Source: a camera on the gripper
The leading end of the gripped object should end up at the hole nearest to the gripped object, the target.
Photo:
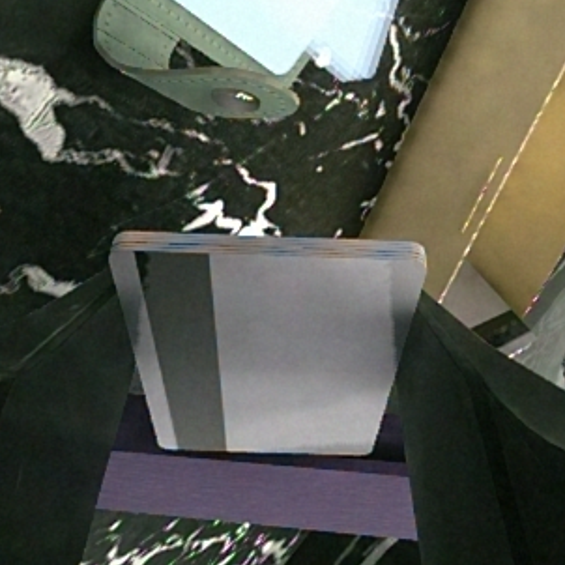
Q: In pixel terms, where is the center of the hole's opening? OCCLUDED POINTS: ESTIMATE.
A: (315, 440)
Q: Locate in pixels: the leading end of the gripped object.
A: (266, 444)
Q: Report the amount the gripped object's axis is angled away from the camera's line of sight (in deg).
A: 21
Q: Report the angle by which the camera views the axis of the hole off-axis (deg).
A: 24
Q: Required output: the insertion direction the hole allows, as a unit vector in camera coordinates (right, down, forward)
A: [0.04, 0.76, 0.65]
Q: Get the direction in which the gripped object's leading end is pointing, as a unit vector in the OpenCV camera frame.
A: [-0.04, 0.72, 0.69]
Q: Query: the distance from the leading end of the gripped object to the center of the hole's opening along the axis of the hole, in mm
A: 3
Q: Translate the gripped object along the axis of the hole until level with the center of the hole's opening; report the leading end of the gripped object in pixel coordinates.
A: (267, 450)
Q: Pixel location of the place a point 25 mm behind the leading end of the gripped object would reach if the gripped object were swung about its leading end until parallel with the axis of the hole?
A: (258, 396)
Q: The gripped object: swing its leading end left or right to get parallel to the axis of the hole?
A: right
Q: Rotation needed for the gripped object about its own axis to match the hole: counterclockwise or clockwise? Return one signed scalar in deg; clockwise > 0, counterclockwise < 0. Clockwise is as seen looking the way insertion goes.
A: +5
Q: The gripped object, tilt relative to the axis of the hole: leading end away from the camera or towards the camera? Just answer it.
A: away
